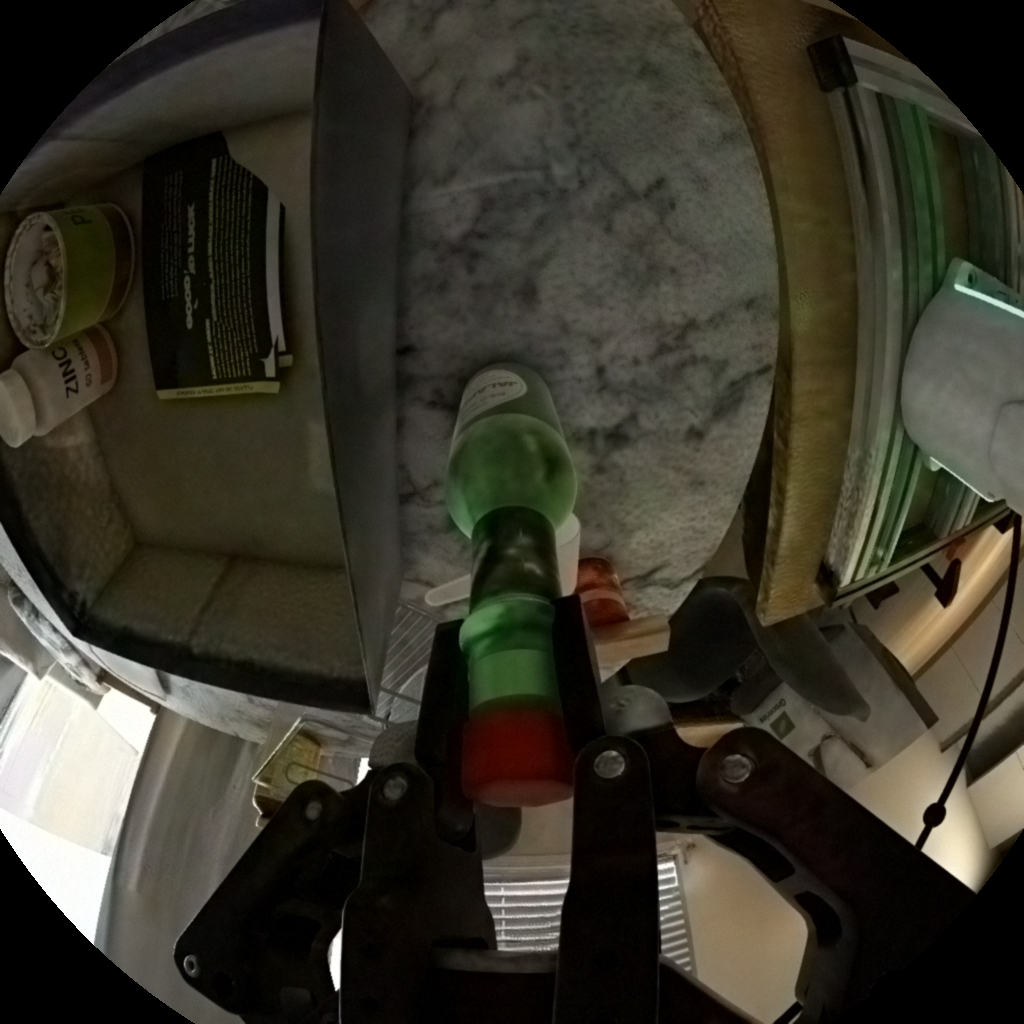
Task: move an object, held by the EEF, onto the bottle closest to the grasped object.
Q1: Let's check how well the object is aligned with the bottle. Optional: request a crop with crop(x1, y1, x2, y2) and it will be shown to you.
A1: crop(420, 630, 610, 820)
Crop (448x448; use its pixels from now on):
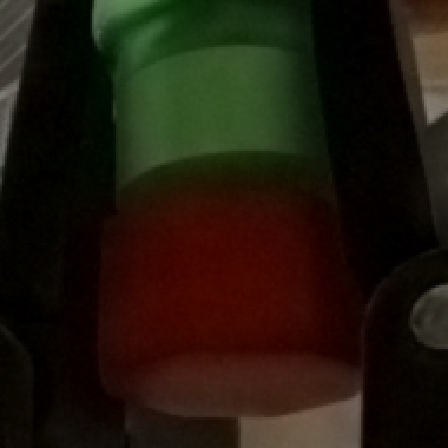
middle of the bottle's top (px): (239, 208)
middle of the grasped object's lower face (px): (235, 248)
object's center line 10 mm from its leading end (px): (238, 351)
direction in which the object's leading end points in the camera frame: [-0.02, -0.57, 0.82]
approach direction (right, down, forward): [-0.03, -0.58, 0.81]
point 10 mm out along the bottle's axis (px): (244, 311)
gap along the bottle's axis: 3.2 mm
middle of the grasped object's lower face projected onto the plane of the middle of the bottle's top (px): (234, 216)
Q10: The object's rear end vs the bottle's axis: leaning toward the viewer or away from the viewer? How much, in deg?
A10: toward, 1°
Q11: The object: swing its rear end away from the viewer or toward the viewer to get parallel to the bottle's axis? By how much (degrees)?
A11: away, 1°
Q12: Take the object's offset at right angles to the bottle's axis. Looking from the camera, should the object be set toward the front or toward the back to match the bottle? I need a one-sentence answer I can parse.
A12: It should be set toward the front.
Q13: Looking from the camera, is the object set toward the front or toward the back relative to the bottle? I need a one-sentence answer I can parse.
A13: It is set toward the back.
